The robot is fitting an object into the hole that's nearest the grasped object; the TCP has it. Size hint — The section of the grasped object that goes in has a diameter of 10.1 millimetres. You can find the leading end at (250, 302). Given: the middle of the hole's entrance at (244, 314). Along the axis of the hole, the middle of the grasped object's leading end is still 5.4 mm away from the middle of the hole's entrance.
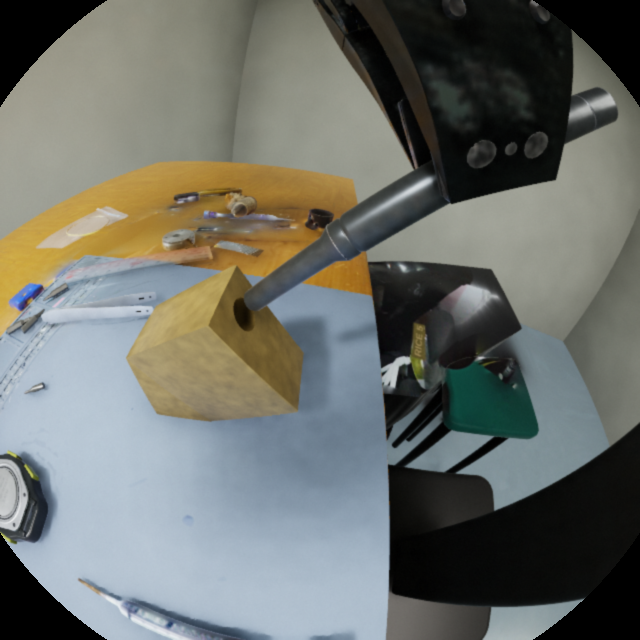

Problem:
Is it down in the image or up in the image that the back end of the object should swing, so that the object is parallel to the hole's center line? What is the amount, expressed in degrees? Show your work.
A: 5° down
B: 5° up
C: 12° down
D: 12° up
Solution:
Leading end at (250, 302)
50 mm back along its center line: (408, 200)
If it were straight, that would be at (426, 243)
The difference has a component of 44.3 px up in the image
At about 4.31 px/mm, that's 44.3 / 4.31 = 10.3 mm
Its back end leans asin(10.3 / 50) = 12° that way, so its leading end points down in the image
Answer: C
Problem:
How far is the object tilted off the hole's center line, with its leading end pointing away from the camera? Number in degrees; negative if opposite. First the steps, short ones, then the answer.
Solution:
If it were straight, the object would be seen about 58° from end-on
It's seen about 52° from end-on
Its back end leans 58 - 52 = 6° towards the camera, so its leading end points away from the camera
Answer: +6
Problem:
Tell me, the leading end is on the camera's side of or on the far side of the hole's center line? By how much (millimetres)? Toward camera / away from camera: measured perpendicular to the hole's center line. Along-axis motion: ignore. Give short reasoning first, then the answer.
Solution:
Leading end at (250, 302), hole at (244, 314)
Gap along the axis ≈ 5.4 mm
Pushed straight in, it lands at (236, 307)
Its miss has a component of 5.7 px towards the camera
Scale that way ≈ 1.84 px/mm
Offset = 5.7 / 1.84 = 3.1 mm
Answer: 3.1 mm to the camera's side
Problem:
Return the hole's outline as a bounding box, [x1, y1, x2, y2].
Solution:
[233, 297, 255, 331]
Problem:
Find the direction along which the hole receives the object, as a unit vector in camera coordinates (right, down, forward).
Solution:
[-0.91, 0.27, 0.32]
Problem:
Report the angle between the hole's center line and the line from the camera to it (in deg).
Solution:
56
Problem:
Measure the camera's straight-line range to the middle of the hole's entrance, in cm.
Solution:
8.3 cm
